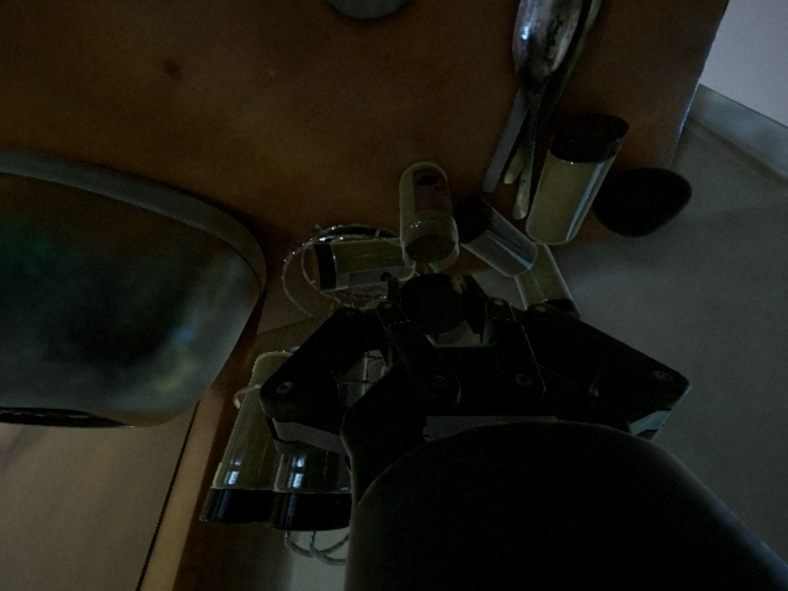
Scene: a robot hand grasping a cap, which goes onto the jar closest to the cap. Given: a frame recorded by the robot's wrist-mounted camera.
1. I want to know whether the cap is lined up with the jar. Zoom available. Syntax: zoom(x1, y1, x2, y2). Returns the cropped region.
zoom(320, 190, 490, 360)
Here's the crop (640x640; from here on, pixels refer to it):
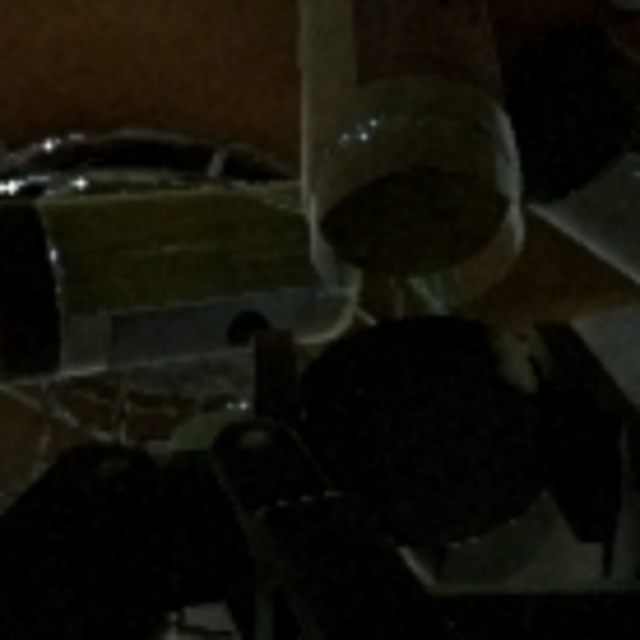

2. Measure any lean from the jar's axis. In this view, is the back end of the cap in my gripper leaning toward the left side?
No

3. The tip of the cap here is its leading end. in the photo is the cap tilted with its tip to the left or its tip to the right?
left

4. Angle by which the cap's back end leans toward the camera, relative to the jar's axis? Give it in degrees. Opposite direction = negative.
10

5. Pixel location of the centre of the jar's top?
(412, 214)

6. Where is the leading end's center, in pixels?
(416, 411)

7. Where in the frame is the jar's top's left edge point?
(317, 226)

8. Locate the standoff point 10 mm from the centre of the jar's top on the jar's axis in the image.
(416, 251)

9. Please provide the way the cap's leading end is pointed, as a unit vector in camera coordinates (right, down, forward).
[-0.02, -0.71, 0.70]

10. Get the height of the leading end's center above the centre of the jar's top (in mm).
45 mm

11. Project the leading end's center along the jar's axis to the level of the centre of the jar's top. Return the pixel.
(398, 222)

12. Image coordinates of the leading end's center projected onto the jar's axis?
(433, 403)

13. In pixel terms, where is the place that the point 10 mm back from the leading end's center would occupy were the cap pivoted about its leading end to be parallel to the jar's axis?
(421, 461)
